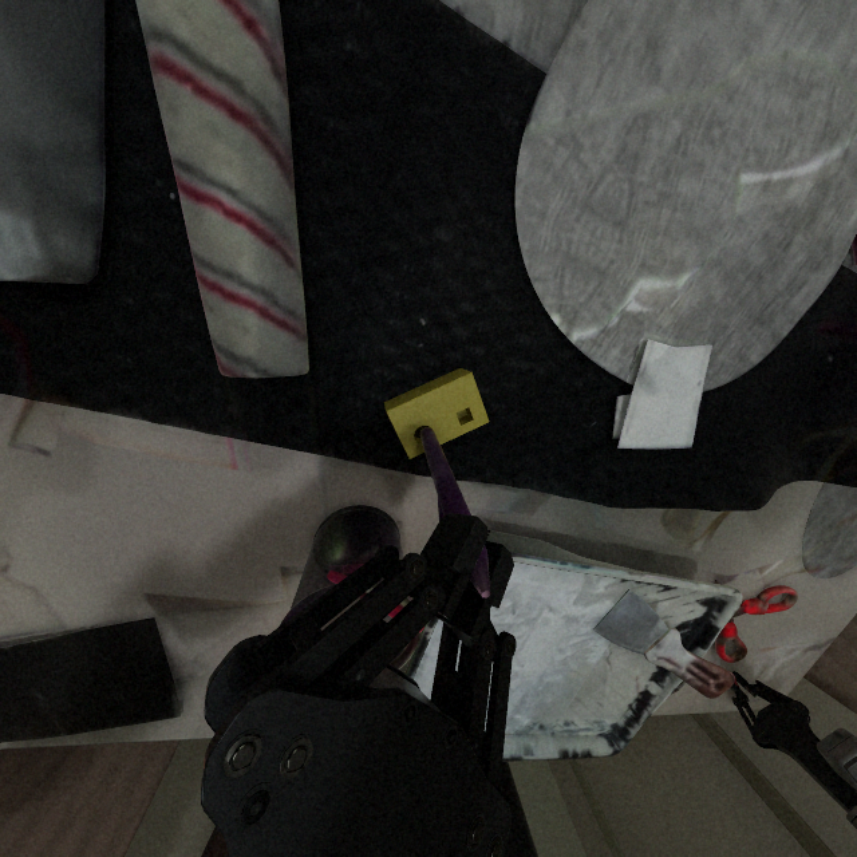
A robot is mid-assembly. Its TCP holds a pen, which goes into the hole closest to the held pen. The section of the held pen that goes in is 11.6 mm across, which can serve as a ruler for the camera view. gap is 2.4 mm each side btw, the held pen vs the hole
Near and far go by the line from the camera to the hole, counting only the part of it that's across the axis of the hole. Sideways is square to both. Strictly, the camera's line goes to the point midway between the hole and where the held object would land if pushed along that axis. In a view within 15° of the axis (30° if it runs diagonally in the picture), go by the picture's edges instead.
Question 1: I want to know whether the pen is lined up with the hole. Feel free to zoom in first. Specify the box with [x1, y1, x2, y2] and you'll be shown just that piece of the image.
[360, 360, 500, 500]
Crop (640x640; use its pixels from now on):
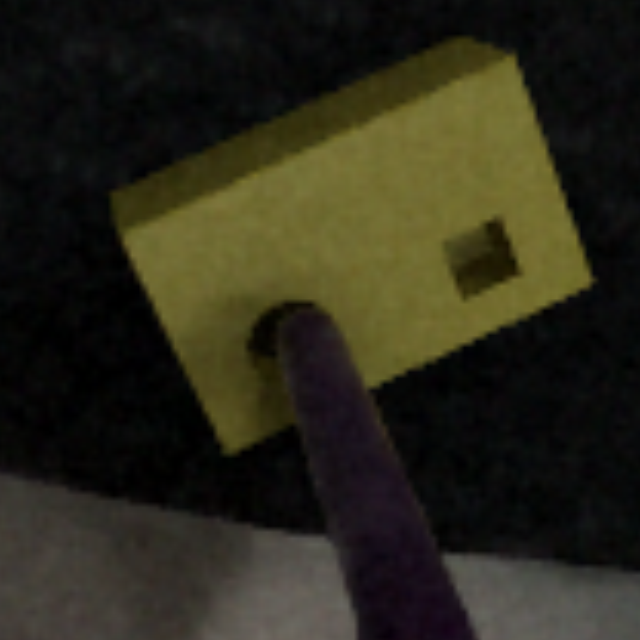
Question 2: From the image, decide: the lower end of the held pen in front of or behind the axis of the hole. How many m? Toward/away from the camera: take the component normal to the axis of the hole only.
in front, 0.0012 m
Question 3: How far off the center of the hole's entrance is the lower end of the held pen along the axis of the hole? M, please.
Can't tell exactly from this far: probably 0.0000 to 0.0090 m. A closer look would settle it.
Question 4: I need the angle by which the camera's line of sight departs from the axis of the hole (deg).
21.6°
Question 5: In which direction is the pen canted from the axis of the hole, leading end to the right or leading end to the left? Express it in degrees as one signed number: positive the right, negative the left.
4.2
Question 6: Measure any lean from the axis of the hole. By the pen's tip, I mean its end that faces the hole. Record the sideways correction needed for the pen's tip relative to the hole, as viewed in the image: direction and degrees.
Left, 4.2°
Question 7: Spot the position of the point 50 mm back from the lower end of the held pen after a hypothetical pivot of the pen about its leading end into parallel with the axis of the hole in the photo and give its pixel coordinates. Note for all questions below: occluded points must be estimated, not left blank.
(376, 455)
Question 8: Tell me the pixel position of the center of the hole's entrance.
(294, 345)
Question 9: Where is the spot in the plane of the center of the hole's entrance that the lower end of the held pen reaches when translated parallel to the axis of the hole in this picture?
(305, 331)
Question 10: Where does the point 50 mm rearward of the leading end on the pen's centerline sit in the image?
(352, 468)
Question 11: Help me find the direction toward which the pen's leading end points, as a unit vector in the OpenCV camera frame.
[-0.12, -0.34, 0.93]
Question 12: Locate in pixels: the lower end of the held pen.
(307, 335)
